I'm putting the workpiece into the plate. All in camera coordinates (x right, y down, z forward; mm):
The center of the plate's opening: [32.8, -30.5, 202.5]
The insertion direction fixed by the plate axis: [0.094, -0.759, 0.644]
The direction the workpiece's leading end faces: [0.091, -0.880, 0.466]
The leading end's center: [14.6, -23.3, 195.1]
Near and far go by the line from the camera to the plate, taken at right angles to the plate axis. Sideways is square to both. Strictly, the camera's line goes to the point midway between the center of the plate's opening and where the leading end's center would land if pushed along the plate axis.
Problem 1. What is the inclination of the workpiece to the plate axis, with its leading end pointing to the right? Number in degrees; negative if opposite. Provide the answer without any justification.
+1

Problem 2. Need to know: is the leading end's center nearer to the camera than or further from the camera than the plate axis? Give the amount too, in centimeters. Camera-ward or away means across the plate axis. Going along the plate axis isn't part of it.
nearer, 0.2 cm

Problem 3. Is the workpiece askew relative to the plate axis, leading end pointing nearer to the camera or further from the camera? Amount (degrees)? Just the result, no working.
nearer, 12°

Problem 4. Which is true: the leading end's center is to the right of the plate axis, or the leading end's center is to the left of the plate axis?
left
